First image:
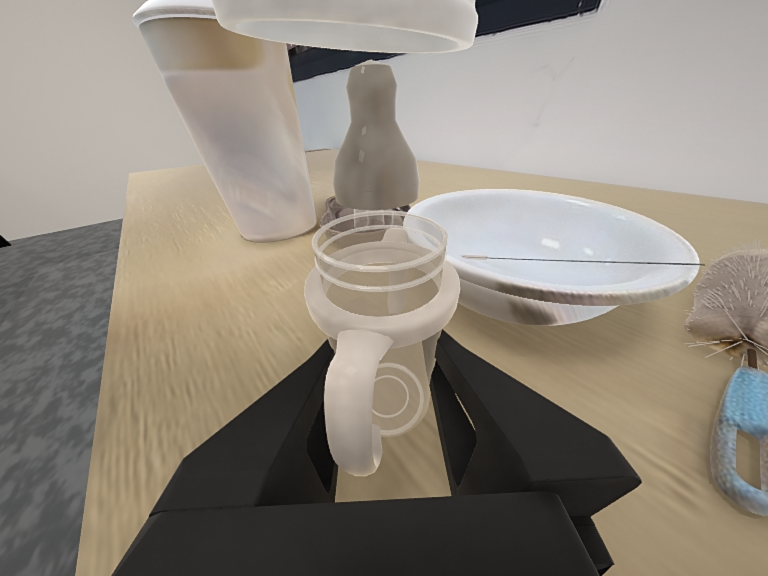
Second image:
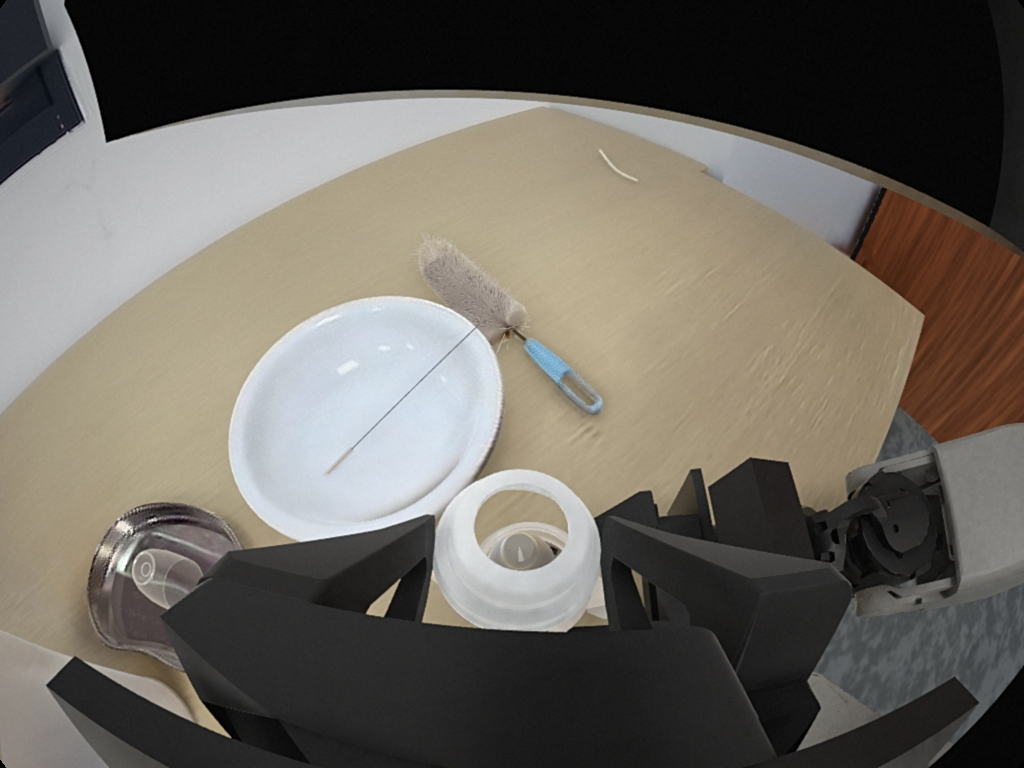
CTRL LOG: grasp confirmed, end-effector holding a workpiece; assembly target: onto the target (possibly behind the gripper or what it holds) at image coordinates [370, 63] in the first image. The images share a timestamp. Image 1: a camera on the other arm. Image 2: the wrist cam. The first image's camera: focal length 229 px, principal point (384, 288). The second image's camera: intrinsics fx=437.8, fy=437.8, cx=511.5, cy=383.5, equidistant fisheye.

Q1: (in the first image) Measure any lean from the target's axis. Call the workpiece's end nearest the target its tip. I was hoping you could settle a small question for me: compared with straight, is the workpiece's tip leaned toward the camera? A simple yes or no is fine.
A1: No
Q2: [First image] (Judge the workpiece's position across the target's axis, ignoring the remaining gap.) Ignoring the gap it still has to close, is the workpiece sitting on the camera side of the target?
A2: No
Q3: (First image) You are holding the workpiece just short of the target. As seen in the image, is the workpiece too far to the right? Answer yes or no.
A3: No
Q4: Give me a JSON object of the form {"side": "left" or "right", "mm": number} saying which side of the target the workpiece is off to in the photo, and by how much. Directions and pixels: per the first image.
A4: {"side": "left", "mm": 3.6}
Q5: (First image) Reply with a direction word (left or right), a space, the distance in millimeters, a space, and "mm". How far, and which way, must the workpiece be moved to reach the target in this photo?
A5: right 3.6 mm
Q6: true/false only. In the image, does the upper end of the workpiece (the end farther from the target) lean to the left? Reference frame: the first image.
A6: false
